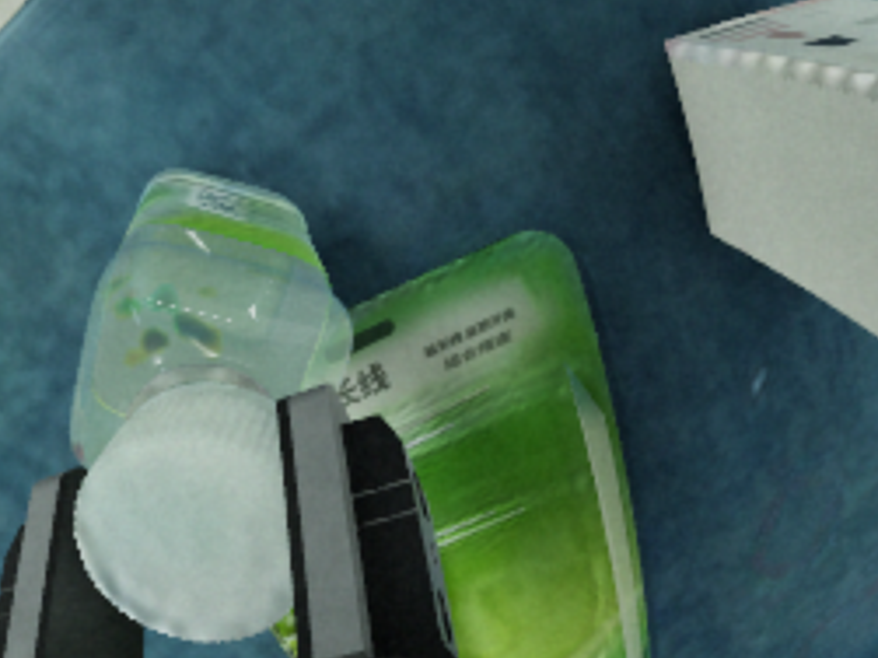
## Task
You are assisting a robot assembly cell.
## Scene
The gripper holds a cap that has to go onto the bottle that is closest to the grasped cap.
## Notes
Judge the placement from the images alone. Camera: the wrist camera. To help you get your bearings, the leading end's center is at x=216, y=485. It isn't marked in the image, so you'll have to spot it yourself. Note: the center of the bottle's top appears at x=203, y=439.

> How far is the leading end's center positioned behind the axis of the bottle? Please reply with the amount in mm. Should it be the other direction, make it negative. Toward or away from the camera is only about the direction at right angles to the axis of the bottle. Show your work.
Leading end at x=216, y=485, bottle at x=203, y=439
Gap along the axis ≈ 36.2 mm
Pushed straight on, it lands at x=217, y=378
Its miss has a component of 61.3 px toward the viewer
Scale that way ≈ 4.58 px/mm
Offset = 61.3 / 4.58 = 13.4 mm
Final answer: -13.4

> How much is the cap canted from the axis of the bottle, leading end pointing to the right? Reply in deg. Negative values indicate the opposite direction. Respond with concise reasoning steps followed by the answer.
Leading end at x=216, y=485
10 mm back along its center line: x=201, y=519
If it were straight, that would be at x=215, y=526
The difference has a component of 14.3 px to the left
At about 7.43 px/mm, that's 14.3 / 7.43 = 1.9 mm
Its tail end leans asin(1.9 / 10) = 11° that way, so its leading end points to the right
Final answer: 11

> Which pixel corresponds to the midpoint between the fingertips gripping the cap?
x=204, y=504

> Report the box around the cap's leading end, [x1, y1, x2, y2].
[112, 382, 325, 575]

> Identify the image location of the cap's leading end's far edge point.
x=211, y=574

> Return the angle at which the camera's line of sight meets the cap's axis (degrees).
30°
